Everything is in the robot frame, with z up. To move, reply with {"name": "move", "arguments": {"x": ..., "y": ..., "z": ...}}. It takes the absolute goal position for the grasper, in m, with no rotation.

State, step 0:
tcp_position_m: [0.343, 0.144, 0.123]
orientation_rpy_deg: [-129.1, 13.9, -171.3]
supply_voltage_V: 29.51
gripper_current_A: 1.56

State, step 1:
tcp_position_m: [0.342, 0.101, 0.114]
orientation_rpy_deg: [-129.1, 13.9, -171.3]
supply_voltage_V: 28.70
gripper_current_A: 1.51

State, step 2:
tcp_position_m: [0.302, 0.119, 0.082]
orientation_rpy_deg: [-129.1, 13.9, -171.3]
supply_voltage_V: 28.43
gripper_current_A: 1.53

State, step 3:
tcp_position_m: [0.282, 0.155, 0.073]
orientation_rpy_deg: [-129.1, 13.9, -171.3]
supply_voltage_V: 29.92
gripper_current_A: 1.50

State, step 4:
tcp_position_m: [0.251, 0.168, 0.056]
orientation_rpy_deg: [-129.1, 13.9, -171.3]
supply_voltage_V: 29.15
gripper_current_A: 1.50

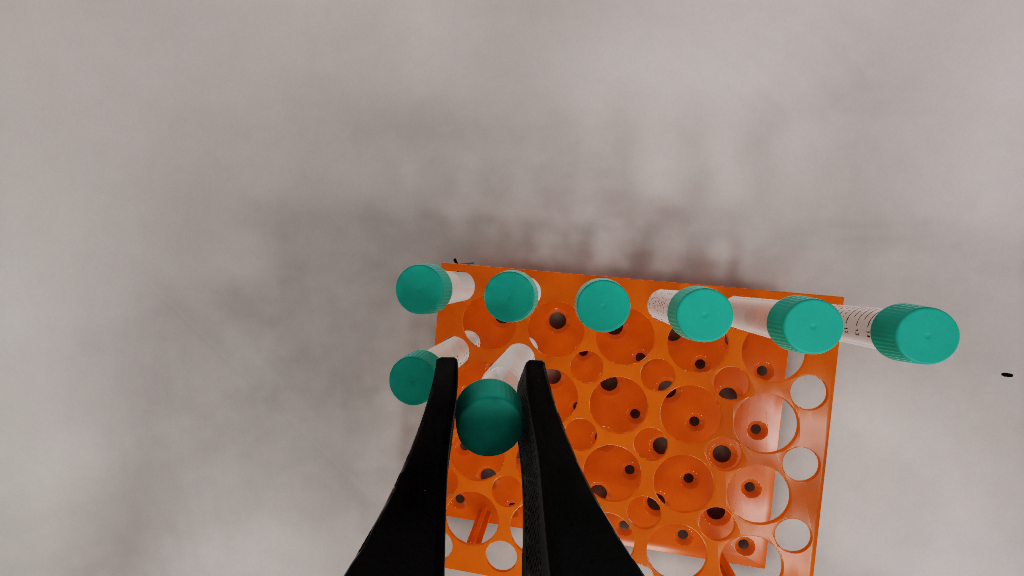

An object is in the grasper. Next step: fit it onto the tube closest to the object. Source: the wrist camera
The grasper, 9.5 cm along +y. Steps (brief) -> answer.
Now at [0.251, 0.168, 0.056]
Move by [0.000, 0.095, 0.000]
x: 0.251 + 0.000 = 0.251
y: 0.168 + 0.095 = 0.263
z: 0.056 + 0.000 = 0.056
So: {"name": "move", "arguments": {"x": 0.251, "y": 0.263, "z": 0.056}}

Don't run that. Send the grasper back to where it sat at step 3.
{"name": "move", "arguments": {"x": 0.282, "y": 0.155, "z": 0.073}}
